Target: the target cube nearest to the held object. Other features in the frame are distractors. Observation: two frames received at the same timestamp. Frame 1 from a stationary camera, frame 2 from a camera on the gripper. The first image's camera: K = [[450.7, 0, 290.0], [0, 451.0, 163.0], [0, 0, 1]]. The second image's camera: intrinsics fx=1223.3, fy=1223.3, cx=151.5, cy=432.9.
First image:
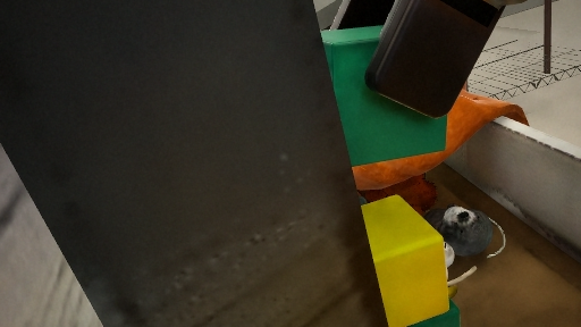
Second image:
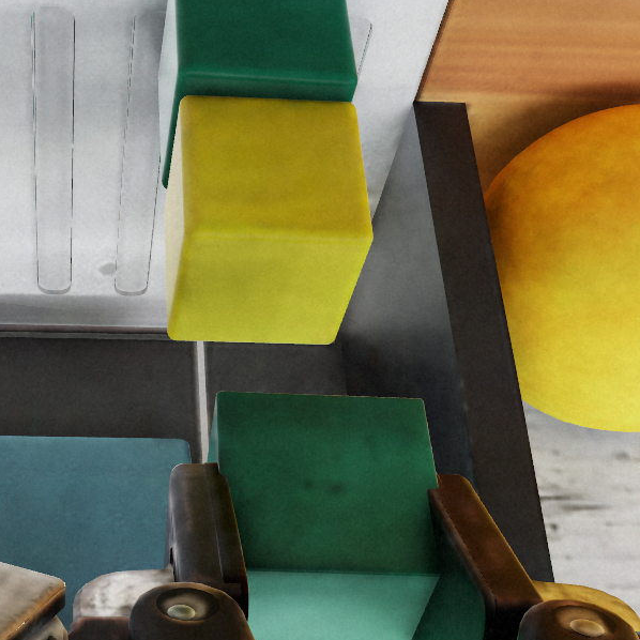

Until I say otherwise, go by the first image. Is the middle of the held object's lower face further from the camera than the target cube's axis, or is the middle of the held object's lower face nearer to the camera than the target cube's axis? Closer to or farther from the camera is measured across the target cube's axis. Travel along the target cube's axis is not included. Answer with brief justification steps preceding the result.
The first image: leading end at [368, 143], target cube at [374, 225]
The second image: leading end at [305, 456], target cube at [264, 296]
Let g be the gap along the axis, d the offset away from the first image's camera, and s the offset to the right in the first image
s ≈ 2.0 mm
In the first image it looks 22.2 mm out along the axis: 0.82 g + 0.57 d = 22.2
In the second image it looks 24.1 mm out along the axis: 0.82 g - 0.29 d - 0.49 s = 24.1
Solving: g = 29.4 mm, d = -3.3 mm
Answer: Nearer
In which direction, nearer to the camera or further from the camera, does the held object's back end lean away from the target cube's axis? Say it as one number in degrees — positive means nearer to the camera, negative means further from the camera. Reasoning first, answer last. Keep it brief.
Leading end at [368, 143]
20 mm back along its center line: [367, 69]
If it were straight, that would be at [356, 72]
The difference has a component of 1.9 px further from the camera
At about 1.07 px/mm, that's 1.9 / 1.07 = 1.8 mm
Its back end leans asin(1.8 / 20) = 5° that way, so its leading end points nearer to the camera
Answer: -5
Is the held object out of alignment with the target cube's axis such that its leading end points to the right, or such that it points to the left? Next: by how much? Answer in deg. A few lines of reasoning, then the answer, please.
Leading end at [368, 143]
20 mm back along its center line: [367, 69]
If it were straight, that would be at [356, 72]
The difference has a component of 11.1 px to the right
At about 3.99 px/mm, that's 11.1 / 3.99 = 2.8 mm
Its back end leans asin(2.8 / 20) = 8° that way, so its leading end points to the left
Answer: 8° left
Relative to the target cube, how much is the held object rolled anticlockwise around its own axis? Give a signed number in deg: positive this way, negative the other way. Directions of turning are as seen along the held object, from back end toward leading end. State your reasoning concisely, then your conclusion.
Across its leading end, its midline runs from [317, 151] to [416, 135]
Matched to the target cube, that would run from [316, 151] to [417, 135]
So it's rolled about 2° anticlockwise
Answer: 2
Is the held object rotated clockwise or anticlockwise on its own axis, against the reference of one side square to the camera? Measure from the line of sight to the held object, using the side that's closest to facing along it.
Anticlockwise
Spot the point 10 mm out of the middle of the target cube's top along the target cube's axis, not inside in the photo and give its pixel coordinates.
[370, 198]
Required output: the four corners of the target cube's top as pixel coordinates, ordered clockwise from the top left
[316, 218], [397, 190], [443, 234], [347, 268]
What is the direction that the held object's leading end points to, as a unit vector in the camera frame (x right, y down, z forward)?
[0.07, 0.93, 0.36]
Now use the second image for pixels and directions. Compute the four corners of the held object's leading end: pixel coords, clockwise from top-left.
[216, 388], [424, 396], [382, 515], [199, 508]
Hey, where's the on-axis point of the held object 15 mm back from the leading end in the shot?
[312, 540]
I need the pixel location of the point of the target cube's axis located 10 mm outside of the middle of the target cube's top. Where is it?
[269, 348]
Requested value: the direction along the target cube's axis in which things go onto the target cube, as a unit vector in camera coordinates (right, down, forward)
[-0.02, -0.87, 0.48]
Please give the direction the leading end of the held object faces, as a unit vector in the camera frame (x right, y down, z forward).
[0.01, -0.78, 0.62]
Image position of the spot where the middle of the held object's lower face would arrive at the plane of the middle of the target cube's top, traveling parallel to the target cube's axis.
[289, 294]
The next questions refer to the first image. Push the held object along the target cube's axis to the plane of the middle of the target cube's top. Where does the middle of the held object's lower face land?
[382, 231]
